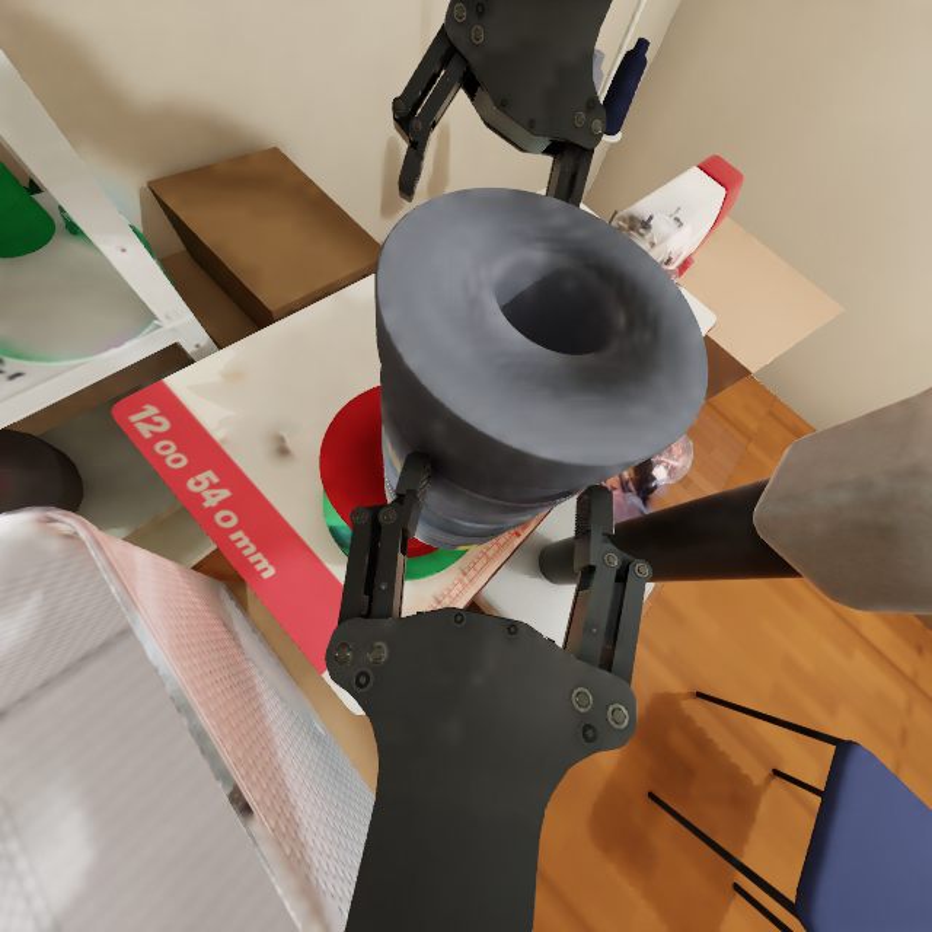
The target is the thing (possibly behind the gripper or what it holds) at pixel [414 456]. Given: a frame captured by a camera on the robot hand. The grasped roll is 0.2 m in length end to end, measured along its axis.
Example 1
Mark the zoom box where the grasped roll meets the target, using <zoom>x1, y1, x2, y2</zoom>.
<zoom>200, 240, 730, 770</zoom>
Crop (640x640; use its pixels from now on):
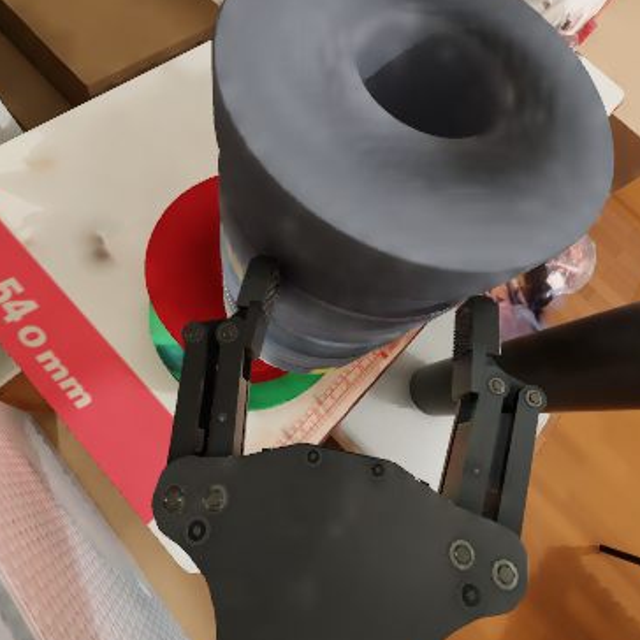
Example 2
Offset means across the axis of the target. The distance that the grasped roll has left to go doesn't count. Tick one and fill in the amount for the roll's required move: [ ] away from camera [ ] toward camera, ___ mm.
Away from camera, 17.8 mm
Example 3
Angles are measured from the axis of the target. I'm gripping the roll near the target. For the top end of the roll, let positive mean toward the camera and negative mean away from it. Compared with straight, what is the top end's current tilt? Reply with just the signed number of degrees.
-1.6
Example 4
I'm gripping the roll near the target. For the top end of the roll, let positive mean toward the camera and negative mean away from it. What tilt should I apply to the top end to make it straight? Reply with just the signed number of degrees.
1.6
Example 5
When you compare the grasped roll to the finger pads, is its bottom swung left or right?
left
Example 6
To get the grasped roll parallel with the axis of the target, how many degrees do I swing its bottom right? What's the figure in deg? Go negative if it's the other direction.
0.5
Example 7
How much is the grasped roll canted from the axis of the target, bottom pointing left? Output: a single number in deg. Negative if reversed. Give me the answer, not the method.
0.5
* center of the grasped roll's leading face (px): [307, 290]
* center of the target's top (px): [259, 261]
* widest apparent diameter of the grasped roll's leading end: 164 px
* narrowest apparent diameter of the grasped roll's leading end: 152 px
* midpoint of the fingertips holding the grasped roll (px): [371, 280]
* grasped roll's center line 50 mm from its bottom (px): [322, 265]
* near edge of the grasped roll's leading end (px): [283, 370]
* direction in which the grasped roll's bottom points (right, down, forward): [-0.22, 0.37, 0.90]
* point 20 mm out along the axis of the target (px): [260, 251]
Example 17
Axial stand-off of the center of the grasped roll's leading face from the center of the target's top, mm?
Can't tell exactly at this size: about 0 to 29 mm. A closer look would settle it.
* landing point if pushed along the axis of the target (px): [303, 297]
